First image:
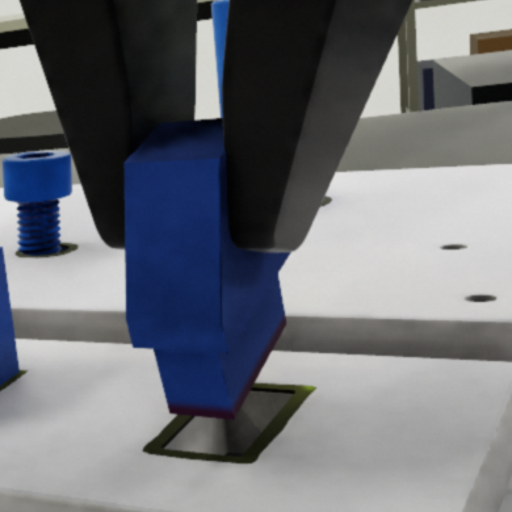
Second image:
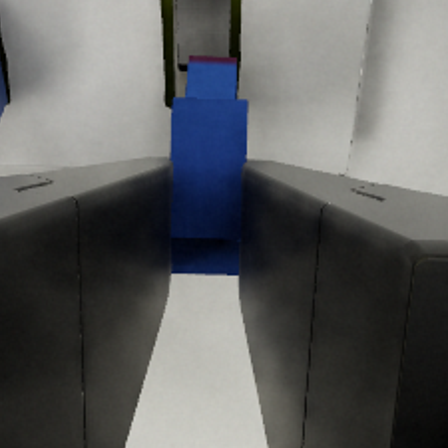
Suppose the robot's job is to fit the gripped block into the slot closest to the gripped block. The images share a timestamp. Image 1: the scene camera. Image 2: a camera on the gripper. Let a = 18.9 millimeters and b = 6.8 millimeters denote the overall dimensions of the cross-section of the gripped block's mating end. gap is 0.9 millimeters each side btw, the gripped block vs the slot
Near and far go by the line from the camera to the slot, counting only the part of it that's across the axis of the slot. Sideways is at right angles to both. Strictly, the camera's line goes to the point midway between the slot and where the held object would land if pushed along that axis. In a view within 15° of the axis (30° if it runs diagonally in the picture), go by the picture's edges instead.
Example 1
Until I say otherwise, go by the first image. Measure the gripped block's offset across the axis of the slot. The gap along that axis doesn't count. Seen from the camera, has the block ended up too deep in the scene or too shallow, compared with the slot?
Too shallow

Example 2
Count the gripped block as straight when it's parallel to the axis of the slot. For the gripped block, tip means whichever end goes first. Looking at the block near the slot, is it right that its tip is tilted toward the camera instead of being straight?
No

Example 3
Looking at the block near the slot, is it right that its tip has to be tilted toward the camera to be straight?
Yes

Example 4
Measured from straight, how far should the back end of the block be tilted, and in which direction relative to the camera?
13.7°, away from the camera

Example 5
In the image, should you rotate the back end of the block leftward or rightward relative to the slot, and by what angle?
Rightward, 5.0°

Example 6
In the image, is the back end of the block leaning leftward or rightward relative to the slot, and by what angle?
Leftward, 5.0°
